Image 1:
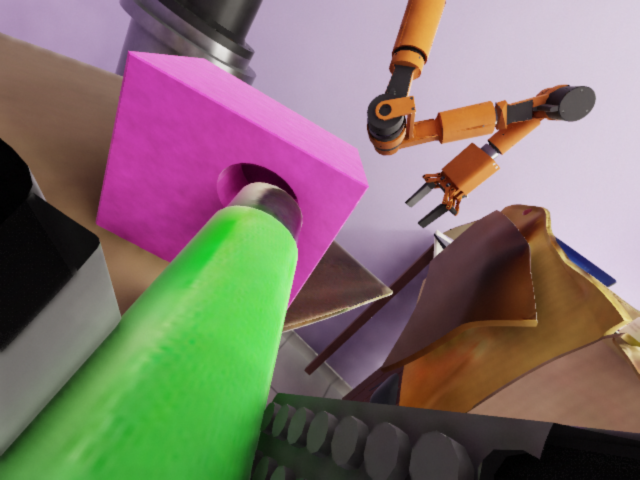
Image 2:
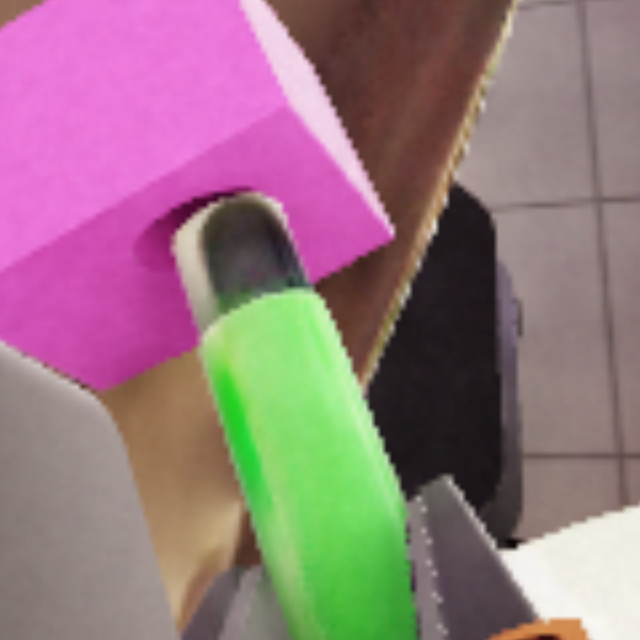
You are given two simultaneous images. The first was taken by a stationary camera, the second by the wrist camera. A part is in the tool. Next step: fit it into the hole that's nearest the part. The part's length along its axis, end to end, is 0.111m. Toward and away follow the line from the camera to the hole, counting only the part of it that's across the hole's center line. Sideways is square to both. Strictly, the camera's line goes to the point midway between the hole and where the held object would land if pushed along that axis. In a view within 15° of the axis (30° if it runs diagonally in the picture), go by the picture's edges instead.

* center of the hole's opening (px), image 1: (258, 200)
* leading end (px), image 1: (272, 206)
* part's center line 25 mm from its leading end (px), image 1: (250, 250)
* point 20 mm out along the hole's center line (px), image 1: (239, 233)
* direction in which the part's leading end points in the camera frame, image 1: [0.05, -0.47, 0.88]
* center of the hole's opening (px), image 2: (201, 230)
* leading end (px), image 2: (223, 220)
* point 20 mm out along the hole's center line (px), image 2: (239, 332)
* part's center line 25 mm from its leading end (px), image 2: (269, 350)
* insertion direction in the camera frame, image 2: [-0.32, -0.75, 0.58]
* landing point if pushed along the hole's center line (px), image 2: (222, 217)
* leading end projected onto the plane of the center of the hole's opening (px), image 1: (272, 205)

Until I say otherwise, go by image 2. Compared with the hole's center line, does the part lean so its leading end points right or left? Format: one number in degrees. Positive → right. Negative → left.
1.2

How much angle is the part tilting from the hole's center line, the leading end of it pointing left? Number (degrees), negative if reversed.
-1.2

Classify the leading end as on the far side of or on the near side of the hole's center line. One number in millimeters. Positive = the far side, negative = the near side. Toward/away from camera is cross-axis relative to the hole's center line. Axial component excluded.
-1.6

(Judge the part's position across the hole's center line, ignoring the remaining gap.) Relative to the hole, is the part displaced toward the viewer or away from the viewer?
Toward the viewer

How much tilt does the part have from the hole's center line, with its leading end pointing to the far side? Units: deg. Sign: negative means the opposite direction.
0.6
